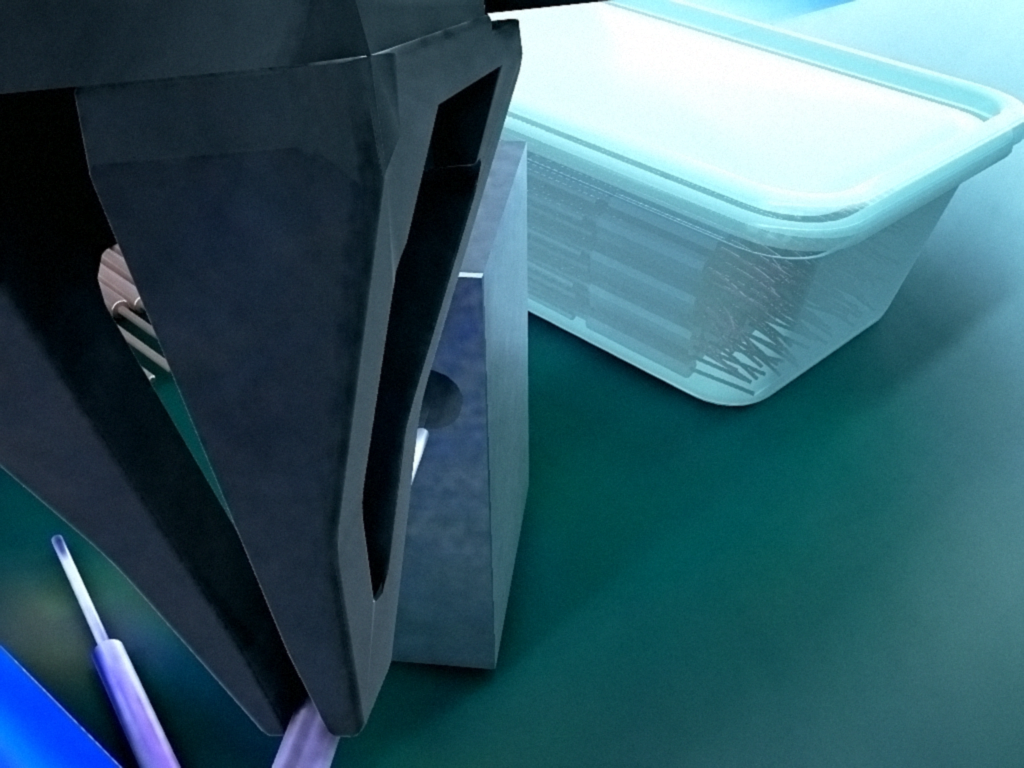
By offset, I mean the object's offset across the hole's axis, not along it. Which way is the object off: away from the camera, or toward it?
away
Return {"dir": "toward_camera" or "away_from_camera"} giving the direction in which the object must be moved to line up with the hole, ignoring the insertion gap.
{"dir": "toward_camera"}
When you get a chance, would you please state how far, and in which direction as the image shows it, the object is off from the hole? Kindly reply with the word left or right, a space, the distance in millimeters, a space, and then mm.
right 1 mm
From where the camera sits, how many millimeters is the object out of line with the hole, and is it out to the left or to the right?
1 mm, to the right
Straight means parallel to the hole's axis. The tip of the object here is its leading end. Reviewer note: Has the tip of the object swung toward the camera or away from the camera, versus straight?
The tip has swung 2° away from the camera.
